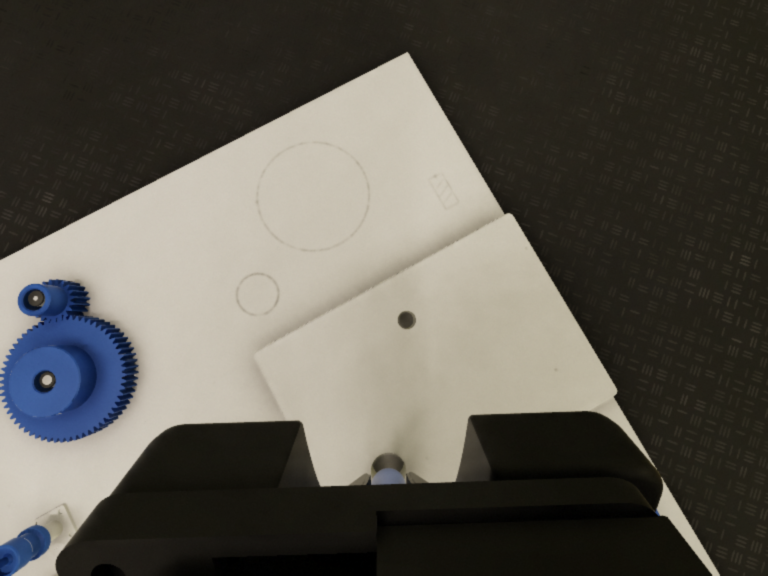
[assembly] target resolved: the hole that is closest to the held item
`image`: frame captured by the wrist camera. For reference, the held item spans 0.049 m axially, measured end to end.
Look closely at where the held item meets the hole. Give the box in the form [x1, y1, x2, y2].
[340, 440, 440, 540]
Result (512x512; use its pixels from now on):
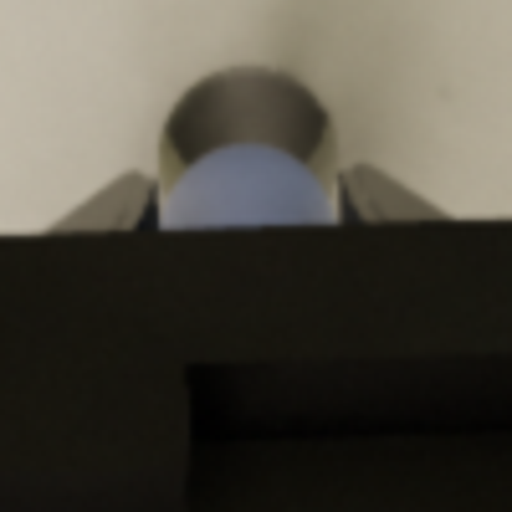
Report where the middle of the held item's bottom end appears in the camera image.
[248, 241]
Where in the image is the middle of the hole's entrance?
[248, 159]
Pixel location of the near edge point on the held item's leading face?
[243, 141]
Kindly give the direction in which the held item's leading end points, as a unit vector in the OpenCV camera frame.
[0.01, 0.34, 0.94]
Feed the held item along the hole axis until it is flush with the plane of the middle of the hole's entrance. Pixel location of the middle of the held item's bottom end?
[246, 198]
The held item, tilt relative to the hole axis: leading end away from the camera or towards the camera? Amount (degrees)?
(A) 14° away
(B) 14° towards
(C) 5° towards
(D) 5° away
A
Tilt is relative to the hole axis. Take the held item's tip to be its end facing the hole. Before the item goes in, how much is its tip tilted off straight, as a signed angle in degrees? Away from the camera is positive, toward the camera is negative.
+14°
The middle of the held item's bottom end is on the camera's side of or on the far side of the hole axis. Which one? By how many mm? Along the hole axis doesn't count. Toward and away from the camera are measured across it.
Far side, 3.5 mm
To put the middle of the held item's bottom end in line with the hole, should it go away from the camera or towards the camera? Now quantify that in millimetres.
Towards, 3.5 mm
